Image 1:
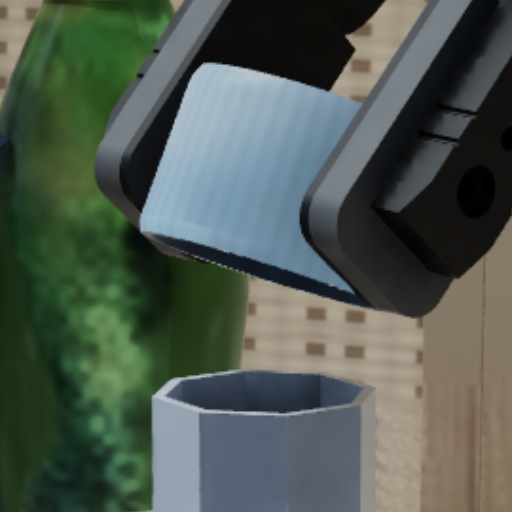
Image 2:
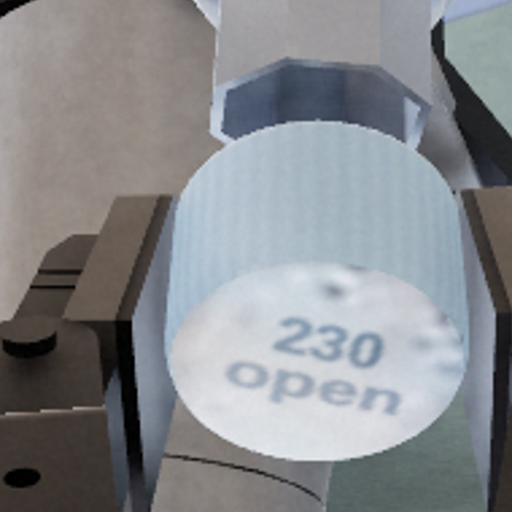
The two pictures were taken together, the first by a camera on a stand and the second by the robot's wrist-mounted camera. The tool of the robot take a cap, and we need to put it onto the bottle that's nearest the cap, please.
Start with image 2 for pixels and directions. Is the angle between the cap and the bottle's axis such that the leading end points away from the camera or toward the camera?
away

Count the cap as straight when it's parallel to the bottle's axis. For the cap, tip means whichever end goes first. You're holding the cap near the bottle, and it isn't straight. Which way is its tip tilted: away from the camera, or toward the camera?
away

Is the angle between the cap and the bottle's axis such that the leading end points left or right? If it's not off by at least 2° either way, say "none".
none
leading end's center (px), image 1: [265, 272]
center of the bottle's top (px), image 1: [264, 391]
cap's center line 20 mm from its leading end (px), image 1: [314, 120]
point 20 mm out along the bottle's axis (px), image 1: [264, 235]
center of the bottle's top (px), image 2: [318, 120]
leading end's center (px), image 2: [317, 231]
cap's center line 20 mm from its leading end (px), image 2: [317, 354]
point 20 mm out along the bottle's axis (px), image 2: [314, 266]
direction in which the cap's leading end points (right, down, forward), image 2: [0.01, -0.58, 0.81]
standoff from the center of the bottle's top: 15.4 mm
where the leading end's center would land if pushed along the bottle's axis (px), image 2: [320, 120]
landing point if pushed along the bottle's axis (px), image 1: [265, 392]
